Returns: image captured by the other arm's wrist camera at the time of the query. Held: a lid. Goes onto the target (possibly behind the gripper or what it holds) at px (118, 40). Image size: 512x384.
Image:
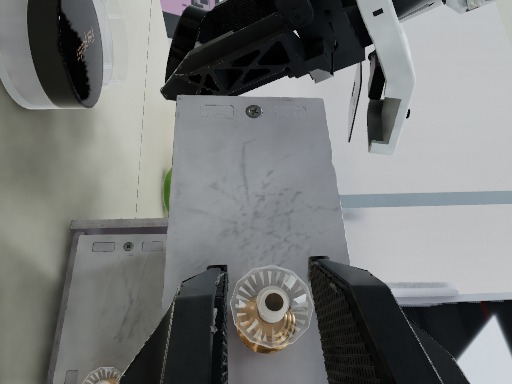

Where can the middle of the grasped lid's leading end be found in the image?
x=180, y=53
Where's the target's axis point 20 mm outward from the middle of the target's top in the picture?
x=155, y=40
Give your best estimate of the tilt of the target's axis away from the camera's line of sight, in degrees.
76°
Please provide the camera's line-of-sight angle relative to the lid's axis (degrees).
78°
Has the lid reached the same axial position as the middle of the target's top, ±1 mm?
no
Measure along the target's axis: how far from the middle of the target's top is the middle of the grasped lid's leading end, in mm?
33 mm
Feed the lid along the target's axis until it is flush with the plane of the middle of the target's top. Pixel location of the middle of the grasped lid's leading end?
x=120, y=54
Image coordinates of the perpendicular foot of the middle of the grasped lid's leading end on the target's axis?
x=178, y=39
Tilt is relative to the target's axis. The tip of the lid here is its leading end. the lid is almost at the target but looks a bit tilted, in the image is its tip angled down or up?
its tip is angled up.
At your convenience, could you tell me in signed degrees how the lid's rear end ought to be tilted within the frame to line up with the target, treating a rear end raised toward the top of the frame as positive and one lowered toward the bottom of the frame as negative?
+17°
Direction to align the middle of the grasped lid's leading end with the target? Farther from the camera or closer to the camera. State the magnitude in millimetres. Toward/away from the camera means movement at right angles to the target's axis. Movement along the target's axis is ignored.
Unclear from this view: probably between 5 mm closer and 5 mm farther. A closer look or another angle would help.
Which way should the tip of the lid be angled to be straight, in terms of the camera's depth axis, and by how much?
Toward the camera, 6°
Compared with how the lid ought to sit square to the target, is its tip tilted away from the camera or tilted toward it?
Away from the camera
